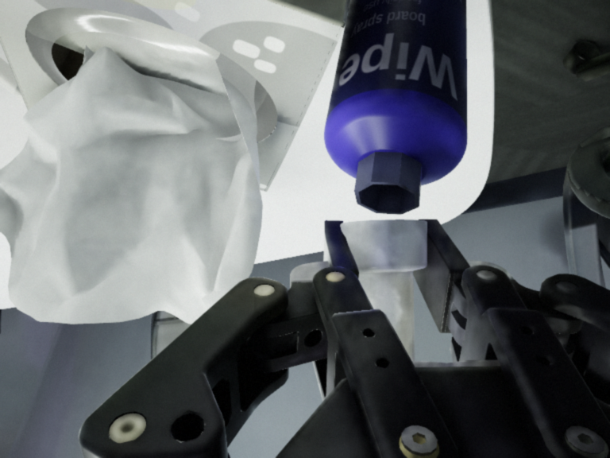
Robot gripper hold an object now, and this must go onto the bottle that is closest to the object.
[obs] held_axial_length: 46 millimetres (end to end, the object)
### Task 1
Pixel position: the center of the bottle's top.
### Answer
(386, 199)

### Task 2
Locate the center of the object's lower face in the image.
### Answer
(383, 222)

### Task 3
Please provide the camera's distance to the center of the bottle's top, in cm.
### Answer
17.1 cm

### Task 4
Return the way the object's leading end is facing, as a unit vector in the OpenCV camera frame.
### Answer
[-0.02, -1.00, 0.05]

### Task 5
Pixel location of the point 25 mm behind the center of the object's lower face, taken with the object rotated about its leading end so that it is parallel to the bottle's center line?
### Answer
(374, 293)

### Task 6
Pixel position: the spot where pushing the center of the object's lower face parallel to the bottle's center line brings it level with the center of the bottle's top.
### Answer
(386, 198)

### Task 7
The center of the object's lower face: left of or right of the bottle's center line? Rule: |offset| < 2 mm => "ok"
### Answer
ok

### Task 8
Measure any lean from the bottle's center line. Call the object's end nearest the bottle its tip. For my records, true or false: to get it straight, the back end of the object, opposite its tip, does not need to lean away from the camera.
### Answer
True

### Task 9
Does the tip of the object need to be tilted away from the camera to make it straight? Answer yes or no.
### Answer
yes

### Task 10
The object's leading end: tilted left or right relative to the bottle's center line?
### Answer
left

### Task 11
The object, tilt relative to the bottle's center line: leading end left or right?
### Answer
left

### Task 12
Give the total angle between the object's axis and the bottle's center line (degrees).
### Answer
24 deg
